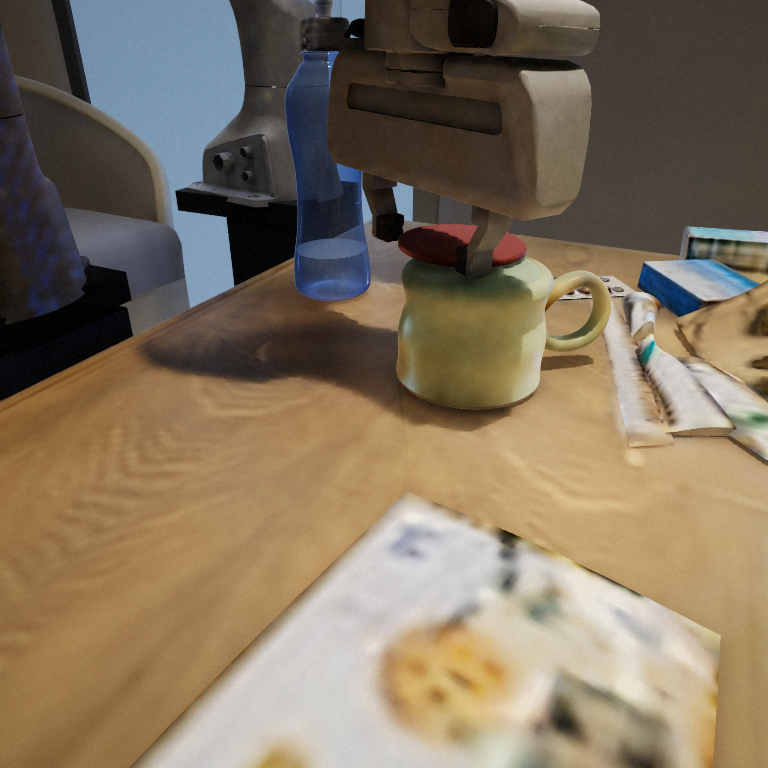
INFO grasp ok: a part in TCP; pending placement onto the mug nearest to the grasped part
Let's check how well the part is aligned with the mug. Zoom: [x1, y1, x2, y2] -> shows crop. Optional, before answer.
[290, 110, 620, 440]
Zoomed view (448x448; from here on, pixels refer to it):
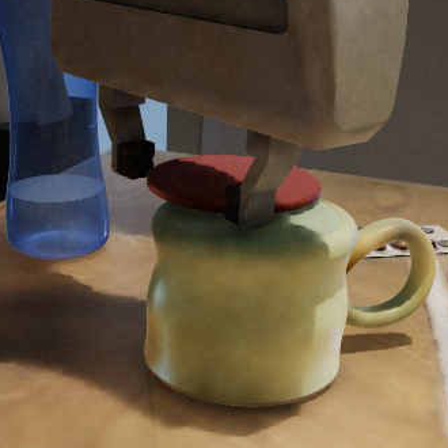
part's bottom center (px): (232, 185)
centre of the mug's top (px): (254, 213)
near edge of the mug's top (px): (252, 247)
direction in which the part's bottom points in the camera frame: [-0.02, 0.87, 0.50]
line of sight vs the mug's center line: 72°
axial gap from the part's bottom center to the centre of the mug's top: 3 mm
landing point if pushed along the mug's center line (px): (232, 192)
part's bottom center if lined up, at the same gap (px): (254, 206)
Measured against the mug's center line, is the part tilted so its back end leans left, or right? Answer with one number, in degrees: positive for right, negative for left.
1
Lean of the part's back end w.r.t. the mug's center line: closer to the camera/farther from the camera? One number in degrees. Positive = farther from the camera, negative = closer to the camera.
-1
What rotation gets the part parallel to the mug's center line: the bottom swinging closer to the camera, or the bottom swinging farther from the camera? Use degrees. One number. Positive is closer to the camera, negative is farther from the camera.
1
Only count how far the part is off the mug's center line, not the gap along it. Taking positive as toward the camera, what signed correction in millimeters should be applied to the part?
+33 mm
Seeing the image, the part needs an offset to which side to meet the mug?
The right
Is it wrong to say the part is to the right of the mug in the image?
Yes
